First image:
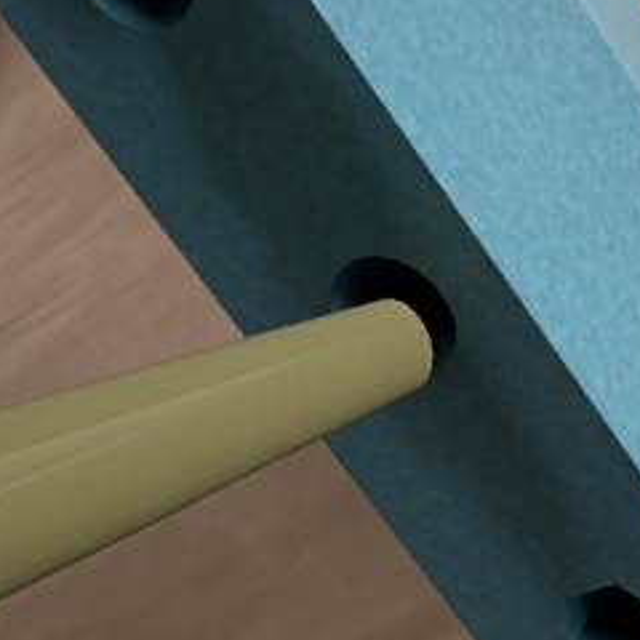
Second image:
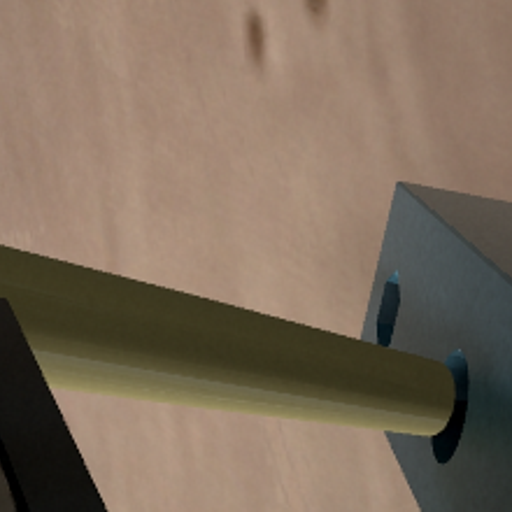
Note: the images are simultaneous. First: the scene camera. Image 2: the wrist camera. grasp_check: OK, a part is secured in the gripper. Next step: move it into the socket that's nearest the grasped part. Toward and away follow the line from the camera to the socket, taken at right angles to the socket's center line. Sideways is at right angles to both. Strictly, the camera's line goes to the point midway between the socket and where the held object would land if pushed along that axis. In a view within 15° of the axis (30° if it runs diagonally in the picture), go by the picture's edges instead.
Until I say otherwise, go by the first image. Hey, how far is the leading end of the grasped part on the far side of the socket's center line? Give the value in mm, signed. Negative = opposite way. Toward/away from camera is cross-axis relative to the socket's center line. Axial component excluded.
0.5
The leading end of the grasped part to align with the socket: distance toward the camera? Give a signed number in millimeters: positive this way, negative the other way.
0.5
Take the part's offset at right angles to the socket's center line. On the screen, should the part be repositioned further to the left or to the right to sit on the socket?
It should be repositioned further to the left.
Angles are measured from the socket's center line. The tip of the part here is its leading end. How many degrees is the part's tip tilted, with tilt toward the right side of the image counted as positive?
20°
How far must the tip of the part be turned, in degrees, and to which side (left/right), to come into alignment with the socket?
20 degrees, left
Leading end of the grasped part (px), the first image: (397,345)
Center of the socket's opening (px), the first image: (392,319)
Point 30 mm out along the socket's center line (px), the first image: (198,528)
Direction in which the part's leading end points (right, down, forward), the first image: [0.62, -0.24, 0.75]
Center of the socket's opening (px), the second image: (449,406)
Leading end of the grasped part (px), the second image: (431,398)
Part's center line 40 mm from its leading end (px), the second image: (107,334)
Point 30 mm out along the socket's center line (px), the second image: (186,355)
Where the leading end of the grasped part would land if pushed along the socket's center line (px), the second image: (445,400)
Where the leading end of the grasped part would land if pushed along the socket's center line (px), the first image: (405,336)
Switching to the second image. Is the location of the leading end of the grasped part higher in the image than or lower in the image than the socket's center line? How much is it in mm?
Higher, 0.5 mm
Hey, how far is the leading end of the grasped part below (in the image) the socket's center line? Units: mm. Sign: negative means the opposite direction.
-0.5
